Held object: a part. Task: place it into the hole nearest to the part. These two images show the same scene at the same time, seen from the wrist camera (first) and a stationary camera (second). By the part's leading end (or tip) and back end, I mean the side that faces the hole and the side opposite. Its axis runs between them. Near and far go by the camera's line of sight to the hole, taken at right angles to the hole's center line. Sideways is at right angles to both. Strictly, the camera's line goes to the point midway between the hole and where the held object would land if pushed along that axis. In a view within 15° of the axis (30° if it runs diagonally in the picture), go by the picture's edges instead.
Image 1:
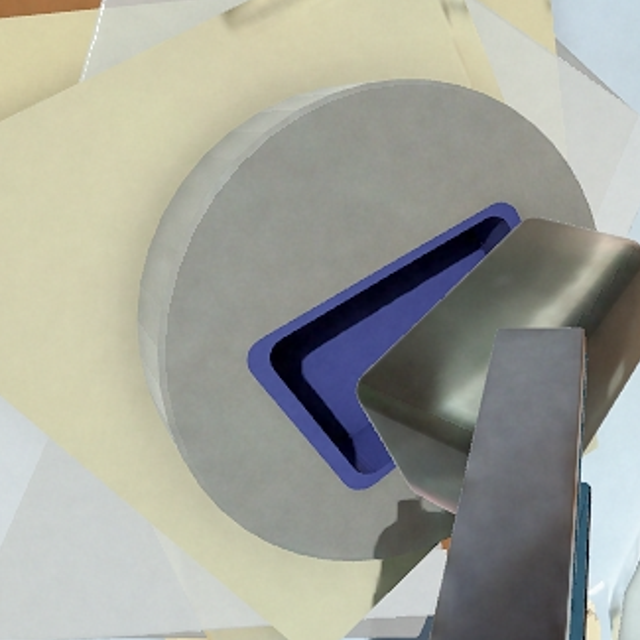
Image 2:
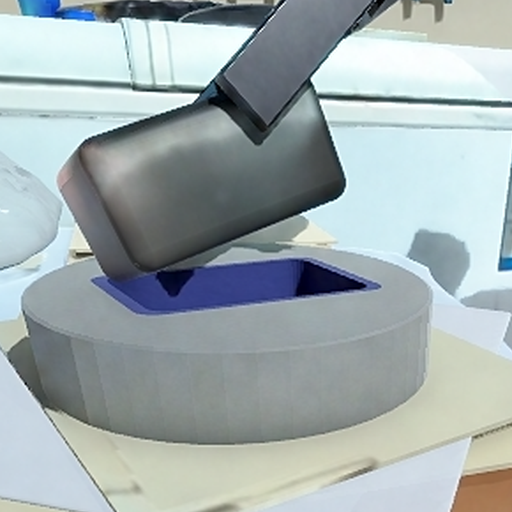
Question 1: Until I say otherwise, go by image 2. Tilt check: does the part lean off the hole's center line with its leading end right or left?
Right
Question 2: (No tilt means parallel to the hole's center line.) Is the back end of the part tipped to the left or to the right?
left
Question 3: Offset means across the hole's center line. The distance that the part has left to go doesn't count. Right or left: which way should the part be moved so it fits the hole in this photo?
right
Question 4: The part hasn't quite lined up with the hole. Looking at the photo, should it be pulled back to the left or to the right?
It should be pulled back to the right.
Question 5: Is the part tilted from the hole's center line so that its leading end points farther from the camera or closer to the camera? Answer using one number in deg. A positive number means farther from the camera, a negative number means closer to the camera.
-10
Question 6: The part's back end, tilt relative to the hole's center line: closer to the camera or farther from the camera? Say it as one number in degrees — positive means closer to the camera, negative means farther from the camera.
-10
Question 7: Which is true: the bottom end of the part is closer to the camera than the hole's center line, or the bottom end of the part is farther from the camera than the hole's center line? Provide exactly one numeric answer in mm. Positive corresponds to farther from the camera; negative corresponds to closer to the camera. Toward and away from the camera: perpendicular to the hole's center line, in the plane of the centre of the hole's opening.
-3.1
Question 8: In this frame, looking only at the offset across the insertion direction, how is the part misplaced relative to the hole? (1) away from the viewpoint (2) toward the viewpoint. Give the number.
2
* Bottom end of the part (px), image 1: [465, 341]
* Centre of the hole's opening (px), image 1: [432, 339]
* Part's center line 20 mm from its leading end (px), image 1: [524, 363]
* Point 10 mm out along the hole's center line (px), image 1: [449, 348]
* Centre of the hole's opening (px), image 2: [239, 282]
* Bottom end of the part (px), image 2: [230, 241]
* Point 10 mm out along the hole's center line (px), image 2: [237, 255]
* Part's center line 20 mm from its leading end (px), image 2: [204, 183]
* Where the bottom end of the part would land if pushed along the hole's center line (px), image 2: [234, 285]
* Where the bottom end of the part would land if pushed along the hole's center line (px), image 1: [437, 328]
